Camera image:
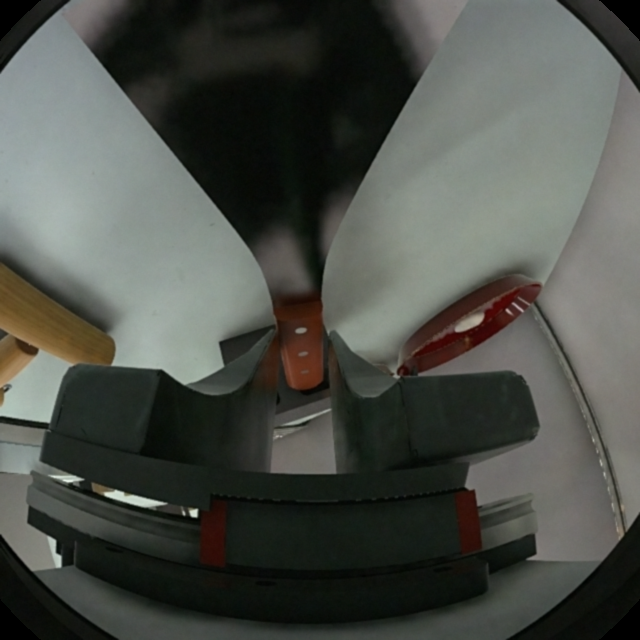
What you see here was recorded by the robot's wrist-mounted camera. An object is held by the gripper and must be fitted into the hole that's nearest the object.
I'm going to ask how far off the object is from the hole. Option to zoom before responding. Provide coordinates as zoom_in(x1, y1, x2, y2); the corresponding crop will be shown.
zoom_in(270, 320, 380, 430)
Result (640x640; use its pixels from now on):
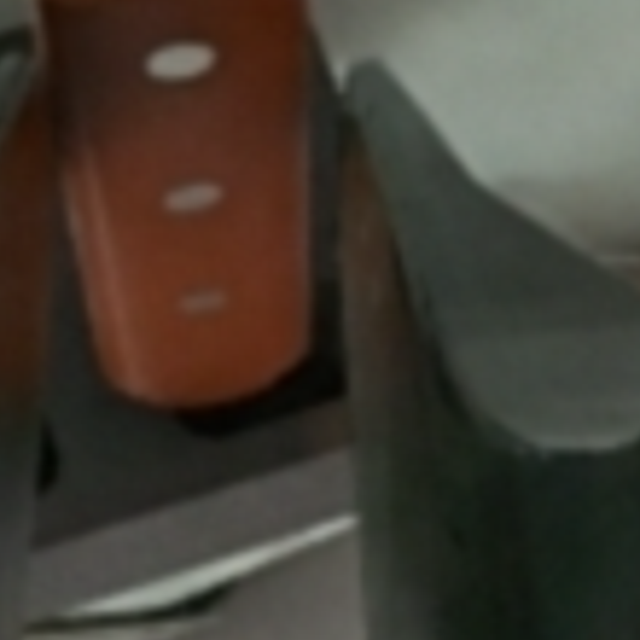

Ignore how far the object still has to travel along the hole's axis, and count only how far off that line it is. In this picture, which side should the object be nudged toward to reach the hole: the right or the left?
It should be nudged toward the right.

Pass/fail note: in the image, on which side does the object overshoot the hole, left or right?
Left

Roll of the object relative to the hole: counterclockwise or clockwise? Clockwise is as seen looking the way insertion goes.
clockwise
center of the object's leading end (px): (202, 350)
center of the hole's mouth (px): (268, 358)
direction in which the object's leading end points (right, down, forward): [-0.02, 0.48, 0.88]
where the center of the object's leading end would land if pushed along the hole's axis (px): (203, 356)
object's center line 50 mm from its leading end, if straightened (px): (189, 219)
